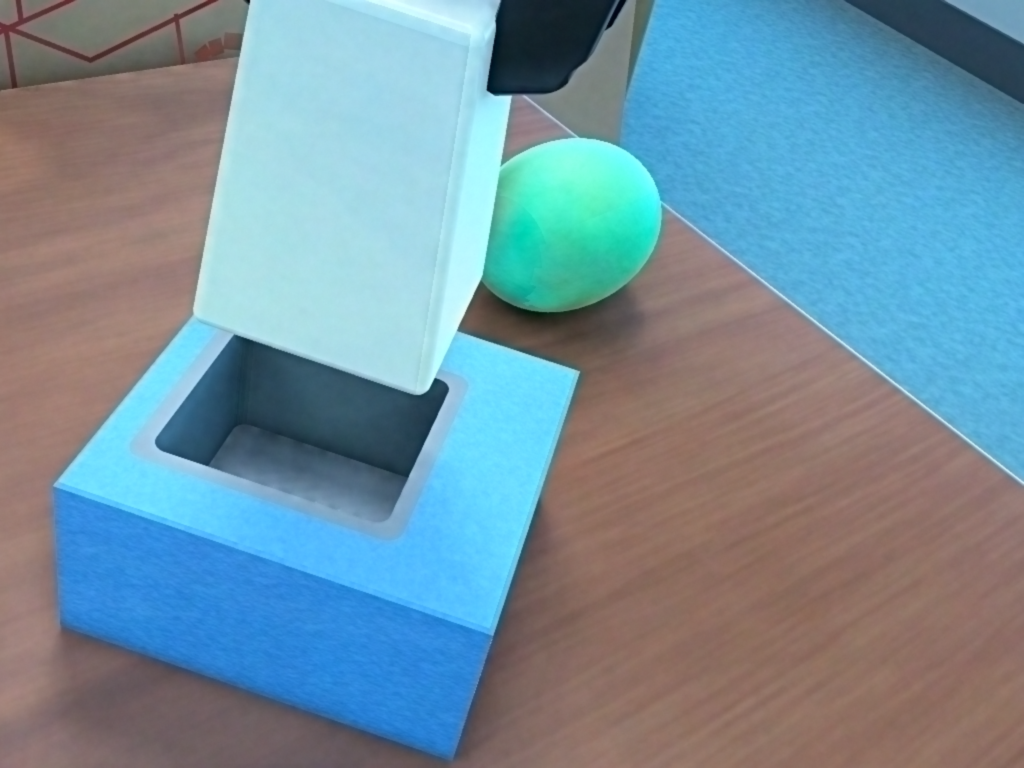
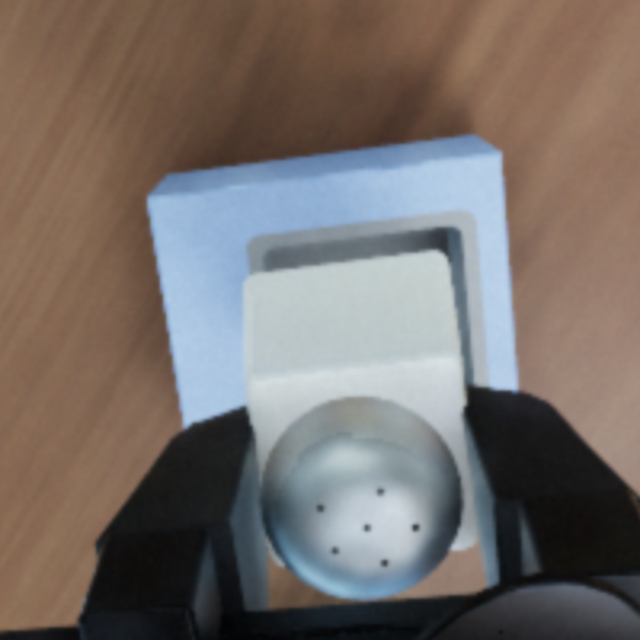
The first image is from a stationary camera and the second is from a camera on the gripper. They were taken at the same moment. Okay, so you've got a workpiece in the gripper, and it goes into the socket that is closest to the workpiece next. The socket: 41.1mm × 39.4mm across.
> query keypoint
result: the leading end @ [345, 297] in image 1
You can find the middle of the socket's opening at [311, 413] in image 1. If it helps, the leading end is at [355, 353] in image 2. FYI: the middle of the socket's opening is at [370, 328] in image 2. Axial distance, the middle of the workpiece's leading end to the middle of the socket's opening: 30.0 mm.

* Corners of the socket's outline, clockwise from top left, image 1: [247, 316], [452, 383], [385, 526], [149, 446]
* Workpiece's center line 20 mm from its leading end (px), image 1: [364, 190]
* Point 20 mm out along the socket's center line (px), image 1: [323, 324]
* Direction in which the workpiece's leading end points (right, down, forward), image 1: [-0.22, 0.73, 0.64]
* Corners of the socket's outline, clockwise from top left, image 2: [261, 249], [461, 224], [476, 405], [285, 426]
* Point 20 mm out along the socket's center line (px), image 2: [376, 356]
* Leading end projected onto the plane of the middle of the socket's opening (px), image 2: [348, 312]
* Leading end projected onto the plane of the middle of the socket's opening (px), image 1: [324, 435]
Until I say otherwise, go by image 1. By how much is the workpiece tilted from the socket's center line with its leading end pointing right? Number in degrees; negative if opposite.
-1
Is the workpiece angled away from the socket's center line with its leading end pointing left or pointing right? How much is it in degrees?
1° left
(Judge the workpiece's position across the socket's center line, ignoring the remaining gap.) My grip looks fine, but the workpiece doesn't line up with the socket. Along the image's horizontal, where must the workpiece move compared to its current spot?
To the left of it.
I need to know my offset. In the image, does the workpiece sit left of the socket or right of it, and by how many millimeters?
Right of it, 2.9 mm
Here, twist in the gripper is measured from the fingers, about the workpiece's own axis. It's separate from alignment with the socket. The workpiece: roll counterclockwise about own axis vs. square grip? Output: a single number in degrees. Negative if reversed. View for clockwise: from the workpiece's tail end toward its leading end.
1
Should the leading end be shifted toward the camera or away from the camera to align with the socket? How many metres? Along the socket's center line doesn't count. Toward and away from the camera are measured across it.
0.0051 m away
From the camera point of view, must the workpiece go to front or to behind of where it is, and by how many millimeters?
To behind, 5.1 mm
